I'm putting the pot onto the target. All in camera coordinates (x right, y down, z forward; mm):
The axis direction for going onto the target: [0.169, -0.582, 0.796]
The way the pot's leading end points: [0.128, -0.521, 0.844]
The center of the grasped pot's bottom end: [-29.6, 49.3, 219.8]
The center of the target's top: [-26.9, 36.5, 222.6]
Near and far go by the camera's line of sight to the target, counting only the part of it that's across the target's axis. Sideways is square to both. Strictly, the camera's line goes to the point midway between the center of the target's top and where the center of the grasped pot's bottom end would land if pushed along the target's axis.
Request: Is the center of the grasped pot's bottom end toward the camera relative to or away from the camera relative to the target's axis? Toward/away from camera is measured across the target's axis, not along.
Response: Away
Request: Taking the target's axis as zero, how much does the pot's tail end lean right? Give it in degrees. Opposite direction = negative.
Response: 1
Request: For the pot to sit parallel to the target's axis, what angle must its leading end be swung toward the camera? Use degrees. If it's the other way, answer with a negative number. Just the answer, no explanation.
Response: 5
